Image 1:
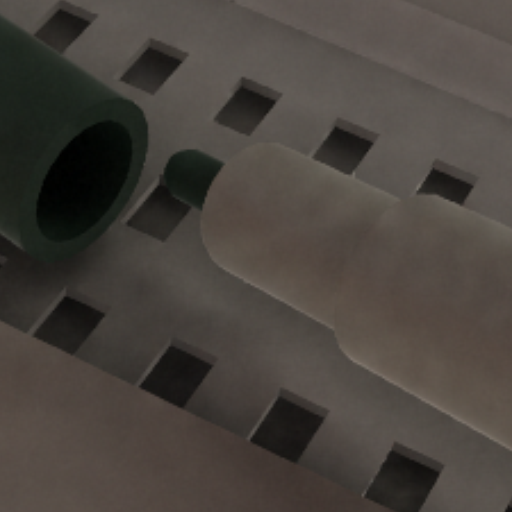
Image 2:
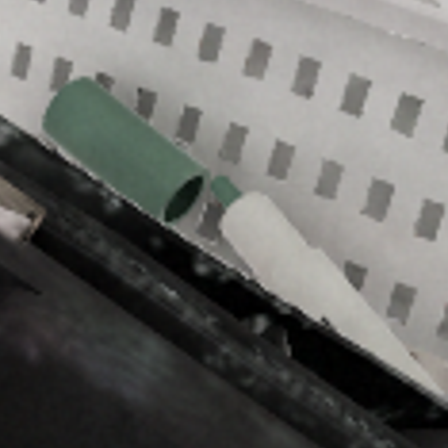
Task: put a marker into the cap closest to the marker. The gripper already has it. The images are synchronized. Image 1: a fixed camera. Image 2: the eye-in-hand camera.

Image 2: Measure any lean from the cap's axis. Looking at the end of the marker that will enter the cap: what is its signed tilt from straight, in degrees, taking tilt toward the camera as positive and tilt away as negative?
-11.0°
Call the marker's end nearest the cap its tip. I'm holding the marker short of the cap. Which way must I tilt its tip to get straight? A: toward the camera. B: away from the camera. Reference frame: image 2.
A
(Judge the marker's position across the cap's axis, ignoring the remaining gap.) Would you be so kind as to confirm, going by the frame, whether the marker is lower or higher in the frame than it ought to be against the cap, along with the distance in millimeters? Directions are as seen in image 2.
Higher, 6.2 mm
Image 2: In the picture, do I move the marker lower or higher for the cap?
Move it lower in the picture.
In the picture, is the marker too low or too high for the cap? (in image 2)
It's too high in the picture.
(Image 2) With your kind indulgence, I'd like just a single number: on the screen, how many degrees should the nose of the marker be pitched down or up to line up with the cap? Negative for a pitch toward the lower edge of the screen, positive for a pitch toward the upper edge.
-10.9°
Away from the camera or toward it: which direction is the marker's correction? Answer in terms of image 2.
Away from the camera.
